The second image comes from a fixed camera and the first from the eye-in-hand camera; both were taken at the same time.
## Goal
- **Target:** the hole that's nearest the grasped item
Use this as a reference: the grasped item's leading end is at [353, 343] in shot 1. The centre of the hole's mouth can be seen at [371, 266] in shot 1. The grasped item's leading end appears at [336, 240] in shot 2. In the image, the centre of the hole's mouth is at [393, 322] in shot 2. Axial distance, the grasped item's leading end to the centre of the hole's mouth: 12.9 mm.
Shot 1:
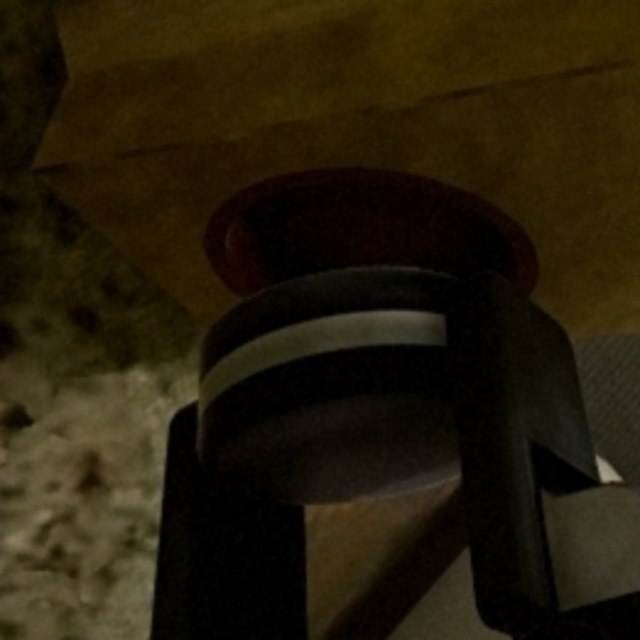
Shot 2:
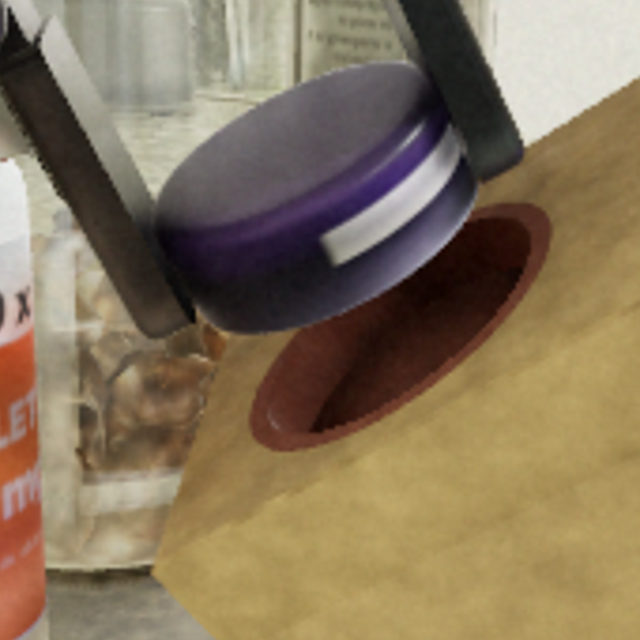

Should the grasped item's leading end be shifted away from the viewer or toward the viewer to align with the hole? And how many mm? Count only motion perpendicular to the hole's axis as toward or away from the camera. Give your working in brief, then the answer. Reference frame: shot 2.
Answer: Shot 2: leading end at [336, 240], hole at [393, 322]
Shot 1: leading end at [353, 343], hole at [371, 266]
Let g be the gap along the axis, d the offset away from shot 2's camera, and s the offset to the right in shot 2
s ≈ 0.5 mm
In shot 2 it looks 12.9 mm out along the axis: 0.93 g + 0.36 d = 12.9
In shot 1 it looks -1.2 mm across the axis (right is positive): -0.71 d + 0.7 s = -1.2
Solving: g = 13.0 mm, d = 2.2 mm
Answer: 2.2 mm toward
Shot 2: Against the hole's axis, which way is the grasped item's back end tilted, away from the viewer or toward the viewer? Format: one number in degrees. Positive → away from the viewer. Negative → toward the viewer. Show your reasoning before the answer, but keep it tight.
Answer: Leading end at [336, 240]
10 mm back along its center line: [302, 175]
If it were straight, that would be at [290, 180]
The difference has a component of 2.5 px toward the viewer
At about 1.98 px/mm, that's 2.5 / 1.98 = 1.3 mm
Its back end leans asin(1.3 / 10) = 7° that way, so its leading end points away from the viewer
Answer: -7
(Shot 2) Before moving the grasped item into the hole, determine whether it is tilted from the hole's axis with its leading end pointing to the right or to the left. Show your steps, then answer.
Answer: Leading end at [336, 240]
10 mm back along its center line: [302, 175]
If it were straight, that would be at [290, 180]
The difference has a component of 13.0 px to the right
At about 7.98 px/mm, that's 13.0 / 7.98 = 1.6 mm
Its back end leans asin(1.6 / 10) = 9° that way, so its leading end points to the left
Answer: Left
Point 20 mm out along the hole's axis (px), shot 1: [356, 400]
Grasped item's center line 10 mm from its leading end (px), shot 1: [360, 415]
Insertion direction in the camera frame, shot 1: [0.06, -0.77, 0.63]
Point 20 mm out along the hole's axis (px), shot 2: [303, 204]
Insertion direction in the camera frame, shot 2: [0.59, 0.69, 0.41]
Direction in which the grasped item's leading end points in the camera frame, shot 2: [0.43, 0.73, 0.53]
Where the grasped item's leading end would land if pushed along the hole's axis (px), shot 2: [393, 314]
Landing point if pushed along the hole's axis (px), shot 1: [363, 258]
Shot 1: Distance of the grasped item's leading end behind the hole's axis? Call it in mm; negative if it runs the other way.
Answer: -1.9
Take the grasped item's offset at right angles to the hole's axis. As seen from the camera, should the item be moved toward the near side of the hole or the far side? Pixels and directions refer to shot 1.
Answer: far
